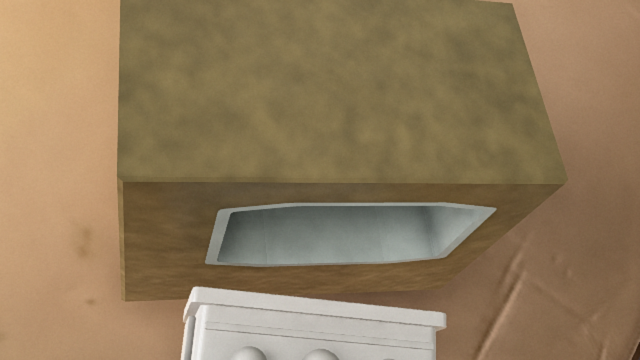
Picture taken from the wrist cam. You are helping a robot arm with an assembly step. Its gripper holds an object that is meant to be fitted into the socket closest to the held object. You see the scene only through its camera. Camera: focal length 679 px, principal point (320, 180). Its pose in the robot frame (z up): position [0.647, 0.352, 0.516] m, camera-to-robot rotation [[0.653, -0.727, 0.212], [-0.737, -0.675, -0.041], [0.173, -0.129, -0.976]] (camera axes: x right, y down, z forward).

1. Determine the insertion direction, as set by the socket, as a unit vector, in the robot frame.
[0.66, 0.67, -0.34]
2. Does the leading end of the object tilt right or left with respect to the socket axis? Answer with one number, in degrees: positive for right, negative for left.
10
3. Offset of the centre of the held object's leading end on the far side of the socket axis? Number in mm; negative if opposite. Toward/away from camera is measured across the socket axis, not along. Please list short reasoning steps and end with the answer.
Leading end at (310, 310), socket at (346, 236)
Gap along the axis ≈ 11.0 mm
Pushed straight in, it lands at (304, 252)
Its miss has a component of 10.2 px farther from the camera
Scale that way ≈ 2.01 px/mm
Offset = 10.2 / 2.01 = 5.1 mm
Answer: 5.1
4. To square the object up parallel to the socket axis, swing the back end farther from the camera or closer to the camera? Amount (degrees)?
closer, 5 degrees
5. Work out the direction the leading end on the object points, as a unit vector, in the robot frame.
[0.79, 0.57, -0.23]
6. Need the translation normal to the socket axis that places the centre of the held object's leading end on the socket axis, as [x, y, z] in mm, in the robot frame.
[6.5, -3.3, 6.1]
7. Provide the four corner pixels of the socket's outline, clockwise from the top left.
(232, 206), (490, 205), (433, 260), (215, 265)
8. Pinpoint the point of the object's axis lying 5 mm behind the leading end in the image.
(309, 339)
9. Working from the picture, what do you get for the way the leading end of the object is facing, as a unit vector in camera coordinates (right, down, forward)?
[0.05, -0.93, 0.37]
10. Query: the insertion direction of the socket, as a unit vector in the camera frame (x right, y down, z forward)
[-0.12, -0.89, 0.45]
